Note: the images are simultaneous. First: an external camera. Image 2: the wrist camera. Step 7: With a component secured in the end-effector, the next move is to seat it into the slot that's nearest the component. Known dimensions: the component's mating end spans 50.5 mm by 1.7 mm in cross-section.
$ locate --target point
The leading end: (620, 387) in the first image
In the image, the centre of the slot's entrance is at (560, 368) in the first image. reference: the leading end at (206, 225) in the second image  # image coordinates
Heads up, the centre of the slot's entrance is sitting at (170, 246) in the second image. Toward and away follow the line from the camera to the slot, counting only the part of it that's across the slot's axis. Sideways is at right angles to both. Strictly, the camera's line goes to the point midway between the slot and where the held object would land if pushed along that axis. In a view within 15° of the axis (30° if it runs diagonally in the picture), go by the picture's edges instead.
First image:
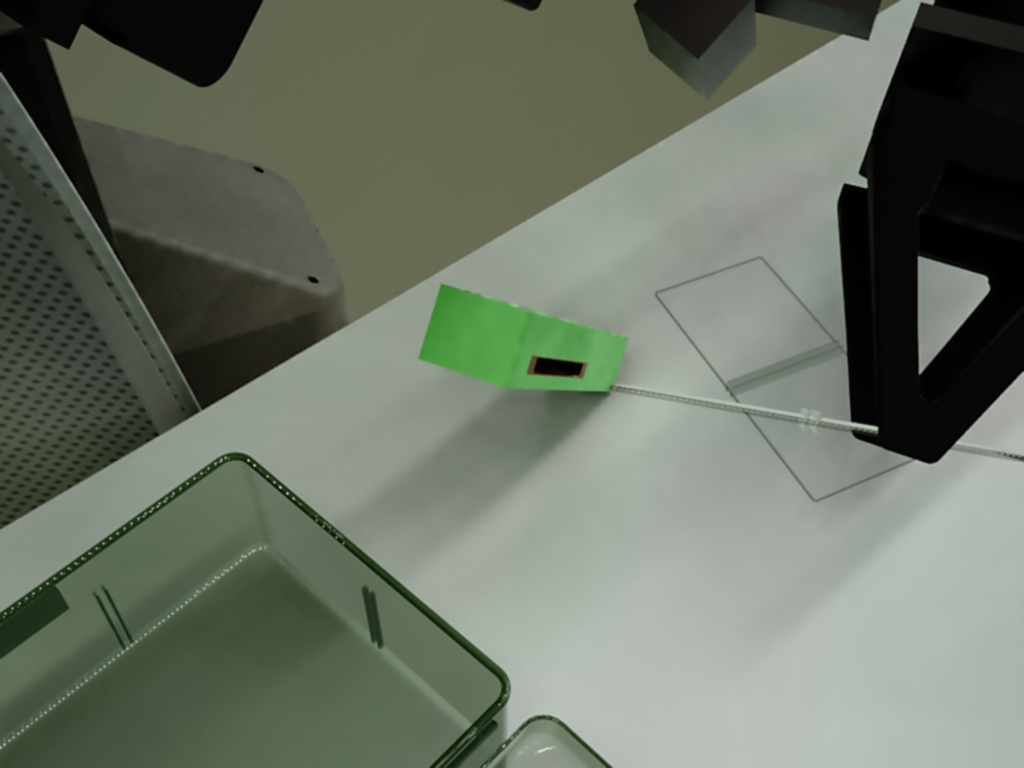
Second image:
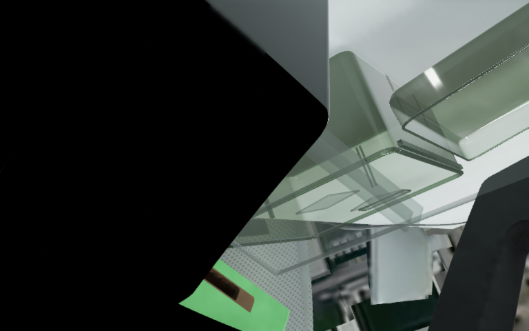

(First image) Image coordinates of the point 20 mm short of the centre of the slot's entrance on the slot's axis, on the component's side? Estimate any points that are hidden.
(623, 389)
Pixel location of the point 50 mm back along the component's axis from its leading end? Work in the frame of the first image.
(795, 417)
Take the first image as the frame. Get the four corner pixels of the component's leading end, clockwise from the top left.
(609, 384), (631, 384), (630, 389), (608, 390)
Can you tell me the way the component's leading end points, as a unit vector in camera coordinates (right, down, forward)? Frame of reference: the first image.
[-0.96, -0.17, 0.22]
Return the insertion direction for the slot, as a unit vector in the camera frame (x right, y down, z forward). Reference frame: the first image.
[-0.91, -0.31, 0.29]
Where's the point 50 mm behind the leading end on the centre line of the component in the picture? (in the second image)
(313, 157)
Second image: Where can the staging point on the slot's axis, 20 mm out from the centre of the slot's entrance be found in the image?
(207, 223)
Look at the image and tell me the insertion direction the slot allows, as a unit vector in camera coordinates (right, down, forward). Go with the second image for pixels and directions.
[-0.62, 0.42, 0.66]
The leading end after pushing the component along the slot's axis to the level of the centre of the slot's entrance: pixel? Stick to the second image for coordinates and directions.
(171, 247)
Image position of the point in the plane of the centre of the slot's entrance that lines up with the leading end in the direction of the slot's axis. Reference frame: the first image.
(560, 367)
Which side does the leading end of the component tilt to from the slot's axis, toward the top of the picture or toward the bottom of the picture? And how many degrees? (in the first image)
Down, 9°
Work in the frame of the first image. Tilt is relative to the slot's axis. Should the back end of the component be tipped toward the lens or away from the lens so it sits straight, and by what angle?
Toward the lens, 4°
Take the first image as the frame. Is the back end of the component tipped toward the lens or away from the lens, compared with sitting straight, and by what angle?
Away from the lens, 4°
